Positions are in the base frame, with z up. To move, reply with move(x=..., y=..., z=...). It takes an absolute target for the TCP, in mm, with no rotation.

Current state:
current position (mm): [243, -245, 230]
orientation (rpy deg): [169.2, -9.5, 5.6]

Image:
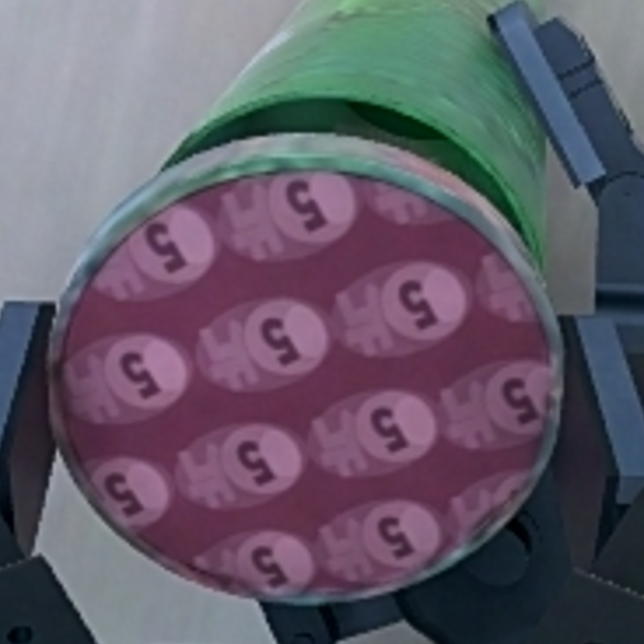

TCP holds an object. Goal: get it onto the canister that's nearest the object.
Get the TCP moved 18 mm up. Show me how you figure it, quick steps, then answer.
Now at [243, -245, 230]
Move by [0, 0, 18]
x: 243 + 0 = 243
y: -245 + 0 = -245
z: 230 + 18 = 248
Answer: move(x=243, y=-245, z=248)
